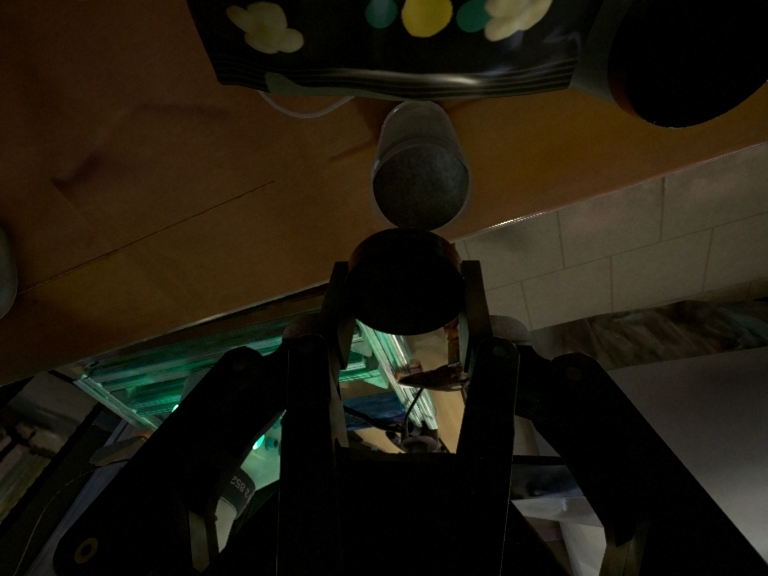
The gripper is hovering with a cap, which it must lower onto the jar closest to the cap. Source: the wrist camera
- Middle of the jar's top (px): [420, 191]
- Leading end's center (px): [404, 274]
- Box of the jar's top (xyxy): [375, 143, 467, 232]
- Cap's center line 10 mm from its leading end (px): [404, 292]
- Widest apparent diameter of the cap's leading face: 116 px
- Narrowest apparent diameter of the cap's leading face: 86 px
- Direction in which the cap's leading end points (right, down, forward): [0.05, -0.70, 0.71]
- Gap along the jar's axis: 23.9 mm
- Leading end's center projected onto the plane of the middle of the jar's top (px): [405, 243]
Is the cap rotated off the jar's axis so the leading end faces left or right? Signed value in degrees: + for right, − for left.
0
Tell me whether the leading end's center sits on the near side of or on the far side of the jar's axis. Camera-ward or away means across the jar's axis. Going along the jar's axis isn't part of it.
Far side
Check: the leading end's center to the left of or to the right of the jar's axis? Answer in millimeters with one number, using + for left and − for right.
7.1
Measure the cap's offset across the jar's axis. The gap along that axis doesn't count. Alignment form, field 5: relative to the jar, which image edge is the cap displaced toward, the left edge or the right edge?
Left edge
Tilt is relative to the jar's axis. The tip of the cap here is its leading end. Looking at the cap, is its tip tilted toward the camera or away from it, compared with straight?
toward
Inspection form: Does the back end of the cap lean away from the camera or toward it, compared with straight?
The back end leans 7° away from the camera.
